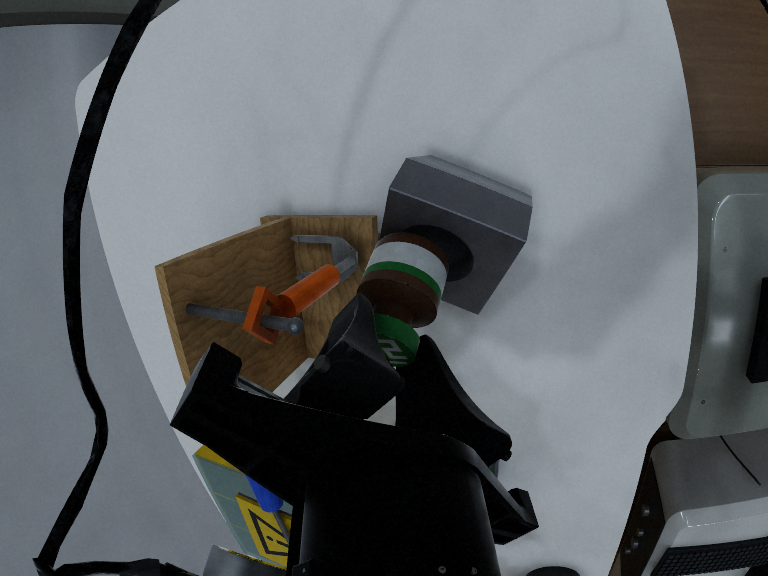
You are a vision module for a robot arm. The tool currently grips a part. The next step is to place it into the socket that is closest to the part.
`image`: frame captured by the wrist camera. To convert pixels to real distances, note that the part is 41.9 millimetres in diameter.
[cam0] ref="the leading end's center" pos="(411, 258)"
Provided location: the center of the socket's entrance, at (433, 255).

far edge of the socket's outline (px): (423, 276)
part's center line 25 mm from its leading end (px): (399, 294)
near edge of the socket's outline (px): (445, 229)
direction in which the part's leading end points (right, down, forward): [0.29, -0.79, 0.55]
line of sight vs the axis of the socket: 50.6°
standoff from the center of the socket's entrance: 4 mm
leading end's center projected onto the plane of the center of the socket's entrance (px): (414, 252)

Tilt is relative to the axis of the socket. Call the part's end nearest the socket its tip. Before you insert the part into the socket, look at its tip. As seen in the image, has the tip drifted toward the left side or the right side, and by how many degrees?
The left side, 4.1 degrees

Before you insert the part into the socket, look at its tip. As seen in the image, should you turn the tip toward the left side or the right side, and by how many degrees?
The right side, 4.1 degrees

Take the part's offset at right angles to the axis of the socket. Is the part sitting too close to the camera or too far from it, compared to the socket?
Too far

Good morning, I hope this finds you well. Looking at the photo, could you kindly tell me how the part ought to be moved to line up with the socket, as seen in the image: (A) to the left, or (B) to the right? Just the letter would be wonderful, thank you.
B

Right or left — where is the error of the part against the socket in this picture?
Left
